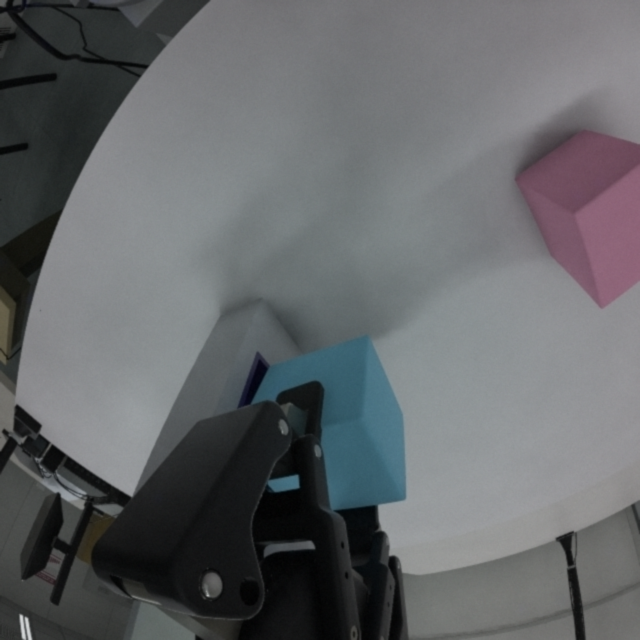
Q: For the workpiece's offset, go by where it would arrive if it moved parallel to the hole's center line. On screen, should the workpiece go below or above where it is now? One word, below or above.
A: above

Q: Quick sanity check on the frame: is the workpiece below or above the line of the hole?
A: Below

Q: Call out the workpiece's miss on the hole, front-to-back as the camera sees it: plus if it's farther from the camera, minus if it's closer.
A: -5.2 mm

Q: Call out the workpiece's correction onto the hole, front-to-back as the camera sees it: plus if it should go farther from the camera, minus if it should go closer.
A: +5.2 mm

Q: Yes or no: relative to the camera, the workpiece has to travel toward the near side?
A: No

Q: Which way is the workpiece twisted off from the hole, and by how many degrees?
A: Clockwise, 11°
